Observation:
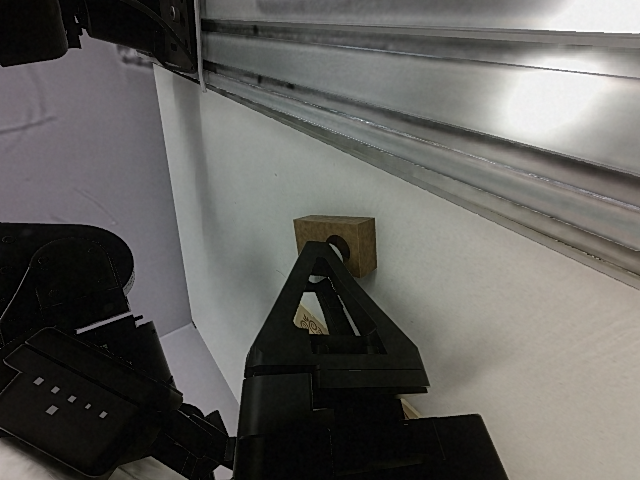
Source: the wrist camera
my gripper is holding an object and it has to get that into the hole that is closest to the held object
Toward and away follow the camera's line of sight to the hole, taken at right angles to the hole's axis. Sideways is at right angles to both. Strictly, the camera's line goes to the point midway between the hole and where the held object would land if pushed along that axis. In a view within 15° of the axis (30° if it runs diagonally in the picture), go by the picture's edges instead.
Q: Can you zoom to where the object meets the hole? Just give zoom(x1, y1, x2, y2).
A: zoom(290, 190, 390, 290)
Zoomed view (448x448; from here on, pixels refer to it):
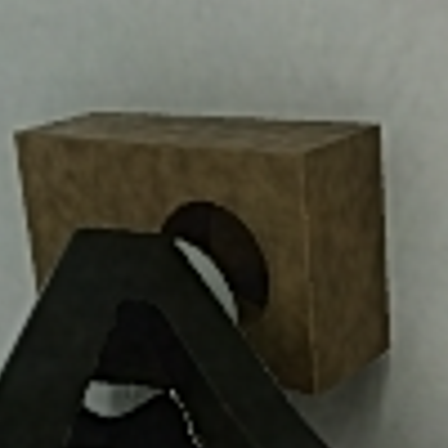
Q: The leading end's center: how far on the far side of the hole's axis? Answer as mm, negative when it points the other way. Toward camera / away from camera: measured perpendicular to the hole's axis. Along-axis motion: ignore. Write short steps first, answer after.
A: Leading end at (191, 299), hole at (211, 269)
Gap along the axis ≈ 2.4 mm
Pushed straight in, it lands at (201, 295)
Its miss has a component of 20.0 px away from the camera
Scale that way ≈ 4.61 px/mm
Offset = 20.0 / 4.61 = 4.3 mm
=> 4.3
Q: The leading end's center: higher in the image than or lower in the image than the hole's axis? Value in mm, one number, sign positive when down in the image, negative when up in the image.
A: 2.8
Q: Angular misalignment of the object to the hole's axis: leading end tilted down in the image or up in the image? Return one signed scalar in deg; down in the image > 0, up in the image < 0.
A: -2
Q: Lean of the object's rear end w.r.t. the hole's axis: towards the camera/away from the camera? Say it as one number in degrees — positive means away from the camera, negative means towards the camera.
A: 7
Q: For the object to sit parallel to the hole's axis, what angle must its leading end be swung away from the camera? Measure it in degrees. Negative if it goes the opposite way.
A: 7
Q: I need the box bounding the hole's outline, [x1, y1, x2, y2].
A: [158, 200, 268, 336]
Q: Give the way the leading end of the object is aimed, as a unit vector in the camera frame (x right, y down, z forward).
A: [0.75, -0.34, 0.57]
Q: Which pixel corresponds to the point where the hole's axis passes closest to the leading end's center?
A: (200, 274)
